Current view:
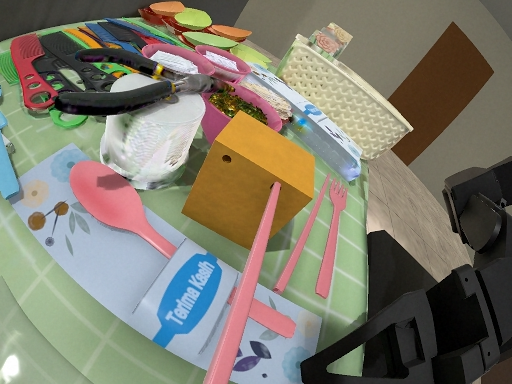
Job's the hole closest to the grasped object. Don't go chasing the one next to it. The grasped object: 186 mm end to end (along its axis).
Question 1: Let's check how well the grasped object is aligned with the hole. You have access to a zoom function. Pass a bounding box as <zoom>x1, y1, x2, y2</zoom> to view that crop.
<zoom>230, 150, 330, 250</zoom>
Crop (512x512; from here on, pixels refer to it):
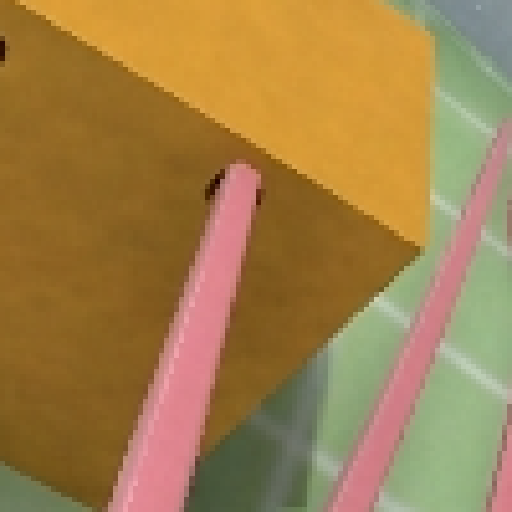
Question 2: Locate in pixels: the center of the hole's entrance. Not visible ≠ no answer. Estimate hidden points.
[233, 195]
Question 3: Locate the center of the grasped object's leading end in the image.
[242, 177]
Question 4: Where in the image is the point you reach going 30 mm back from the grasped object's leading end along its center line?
[174, 409]
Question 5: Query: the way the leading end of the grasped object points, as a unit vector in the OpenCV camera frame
[0.24, -0.61, 0.76]
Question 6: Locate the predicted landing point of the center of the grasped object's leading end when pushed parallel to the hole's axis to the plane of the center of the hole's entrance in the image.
[242, 175]
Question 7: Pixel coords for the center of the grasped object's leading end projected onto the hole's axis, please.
[232, 197]
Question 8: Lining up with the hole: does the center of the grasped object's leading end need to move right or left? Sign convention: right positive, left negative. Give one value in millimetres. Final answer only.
0
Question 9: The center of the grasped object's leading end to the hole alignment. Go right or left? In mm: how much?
0 mm
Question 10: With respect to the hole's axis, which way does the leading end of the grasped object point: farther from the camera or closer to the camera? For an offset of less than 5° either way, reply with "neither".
neither
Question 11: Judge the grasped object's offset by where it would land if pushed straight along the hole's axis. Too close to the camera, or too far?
Too close.
